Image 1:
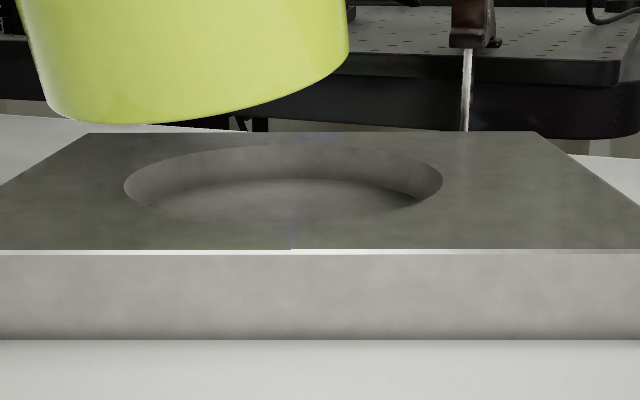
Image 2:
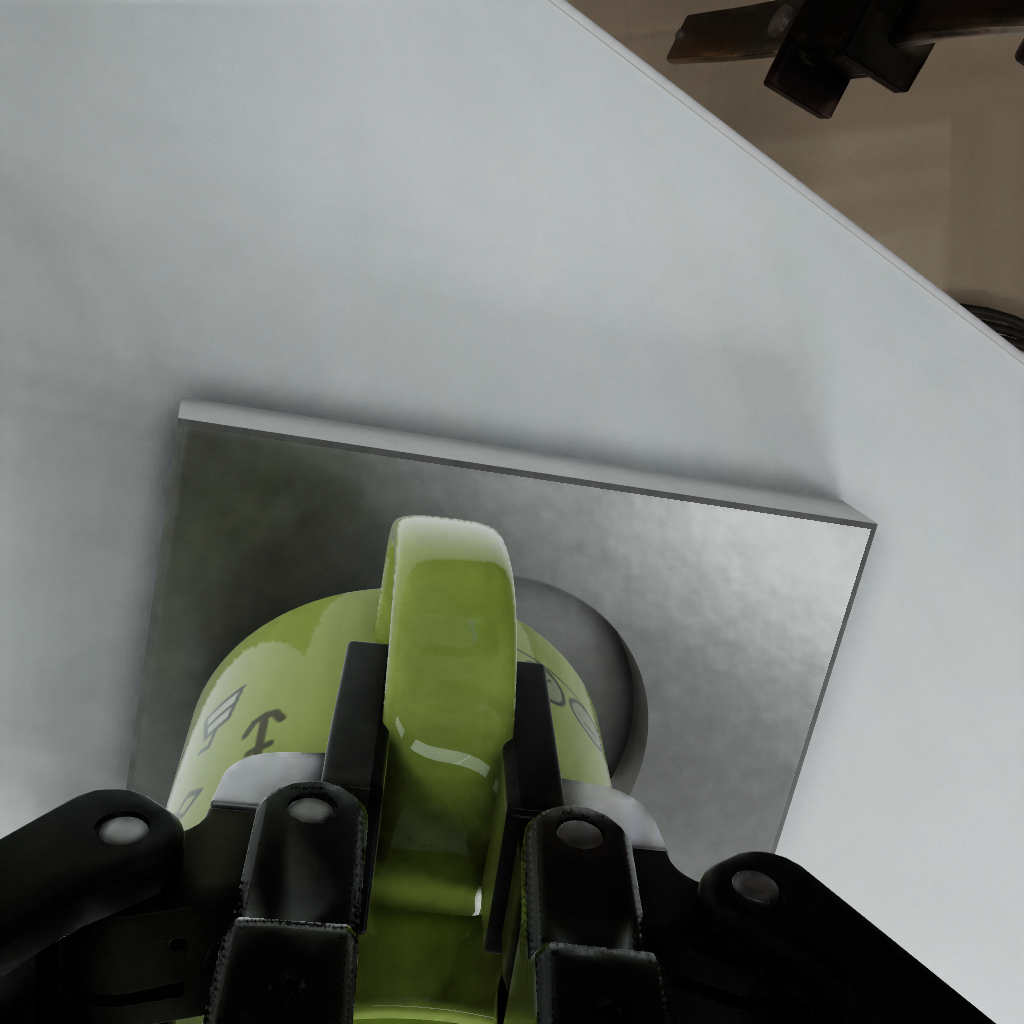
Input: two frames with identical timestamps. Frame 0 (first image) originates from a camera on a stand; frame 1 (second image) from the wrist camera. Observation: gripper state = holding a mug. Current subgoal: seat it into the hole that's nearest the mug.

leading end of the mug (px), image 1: [200, 68]
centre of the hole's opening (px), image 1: [284, 176]
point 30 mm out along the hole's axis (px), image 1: [282, 65]
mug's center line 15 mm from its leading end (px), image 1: [189, 14]
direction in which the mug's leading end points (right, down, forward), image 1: [0.13, 0.88, 0.45]
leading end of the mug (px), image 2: [397, 759]
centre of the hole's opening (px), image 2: [472, 745]
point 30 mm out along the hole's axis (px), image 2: [498, 816]
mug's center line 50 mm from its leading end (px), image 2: [388, 955]
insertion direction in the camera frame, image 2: [-0.21, -0.32, 0.92]
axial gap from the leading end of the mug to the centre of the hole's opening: 28.4 mm
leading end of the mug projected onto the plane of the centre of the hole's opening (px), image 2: [381, 696]
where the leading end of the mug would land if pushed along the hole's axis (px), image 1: [205, 167]

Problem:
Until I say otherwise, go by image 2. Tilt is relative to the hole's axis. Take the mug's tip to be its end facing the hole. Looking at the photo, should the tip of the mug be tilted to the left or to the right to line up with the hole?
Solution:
To the left.

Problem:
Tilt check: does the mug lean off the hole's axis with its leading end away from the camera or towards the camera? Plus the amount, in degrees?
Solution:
towards, 7.3°

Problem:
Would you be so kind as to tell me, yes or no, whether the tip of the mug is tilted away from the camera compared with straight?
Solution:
No

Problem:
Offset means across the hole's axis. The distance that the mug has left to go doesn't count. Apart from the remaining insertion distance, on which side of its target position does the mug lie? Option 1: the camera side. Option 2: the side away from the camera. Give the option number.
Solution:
1

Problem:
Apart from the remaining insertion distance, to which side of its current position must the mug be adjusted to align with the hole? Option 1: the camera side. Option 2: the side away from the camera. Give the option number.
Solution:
2

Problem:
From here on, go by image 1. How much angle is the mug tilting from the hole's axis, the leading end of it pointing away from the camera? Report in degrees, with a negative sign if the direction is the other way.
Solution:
10.7

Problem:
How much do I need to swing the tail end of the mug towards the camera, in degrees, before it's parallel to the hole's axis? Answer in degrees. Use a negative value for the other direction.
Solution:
-10.7

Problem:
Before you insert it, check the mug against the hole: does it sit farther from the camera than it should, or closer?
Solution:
Farther

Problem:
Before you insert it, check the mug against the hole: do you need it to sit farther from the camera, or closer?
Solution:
Closer
